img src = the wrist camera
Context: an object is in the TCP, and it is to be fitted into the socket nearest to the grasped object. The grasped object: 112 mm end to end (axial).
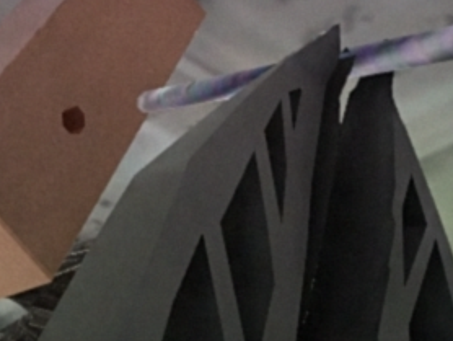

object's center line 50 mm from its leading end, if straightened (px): [313, 25]

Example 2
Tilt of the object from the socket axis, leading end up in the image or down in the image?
up

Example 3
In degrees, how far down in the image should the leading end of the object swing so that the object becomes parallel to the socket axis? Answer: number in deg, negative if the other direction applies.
6
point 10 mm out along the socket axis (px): [100, 106]

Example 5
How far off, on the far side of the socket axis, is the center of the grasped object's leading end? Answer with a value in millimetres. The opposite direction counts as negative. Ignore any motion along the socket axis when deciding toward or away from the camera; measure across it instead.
3

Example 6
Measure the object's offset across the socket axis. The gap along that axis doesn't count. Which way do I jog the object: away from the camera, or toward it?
toward
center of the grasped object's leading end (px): [146, 102]

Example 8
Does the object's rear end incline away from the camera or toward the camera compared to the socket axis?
toward
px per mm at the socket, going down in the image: 4.3
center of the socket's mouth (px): [73, 119]
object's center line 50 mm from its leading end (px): [274, 77]
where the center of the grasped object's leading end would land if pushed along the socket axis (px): [86, 129]
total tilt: 19 deg
